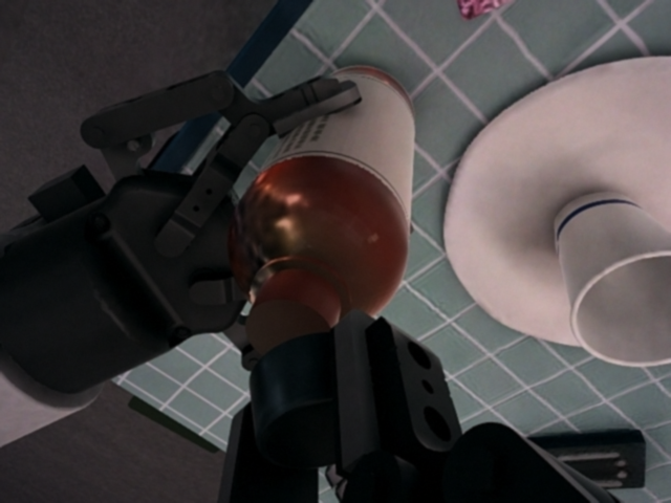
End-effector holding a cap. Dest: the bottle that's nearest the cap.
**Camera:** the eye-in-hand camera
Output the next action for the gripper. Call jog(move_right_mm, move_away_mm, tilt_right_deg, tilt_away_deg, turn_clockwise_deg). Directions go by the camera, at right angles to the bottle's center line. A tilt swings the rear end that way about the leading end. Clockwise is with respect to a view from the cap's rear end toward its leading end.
jog(-8.9, 7.2, -22, -3, 0)
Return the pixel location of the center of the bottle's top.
[288, 335]
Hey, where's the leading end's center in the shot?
[313, 373]
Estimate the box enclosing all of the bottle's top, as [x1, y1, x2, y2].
[245, 299, 333, 367]
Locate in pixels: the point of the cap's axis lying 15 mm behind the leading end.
[325, 430]
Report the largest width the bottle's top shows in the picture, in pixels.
90 px
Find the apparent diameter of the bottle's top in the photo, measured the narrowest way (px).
64 px
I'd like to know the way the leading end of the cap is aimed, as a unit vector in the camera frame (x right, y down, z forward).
[-0.21, -0.64, 0.74]
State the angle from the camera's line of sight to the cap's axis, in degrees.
56°
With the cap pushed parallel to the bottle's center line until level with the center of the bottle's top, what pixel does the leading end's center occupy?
[325, 326]
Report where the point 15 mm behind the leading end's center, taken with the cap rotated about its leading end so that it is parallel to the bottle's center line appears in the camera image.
[300, 426]
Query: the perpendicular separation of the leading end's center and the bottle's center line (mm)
11.4 mm
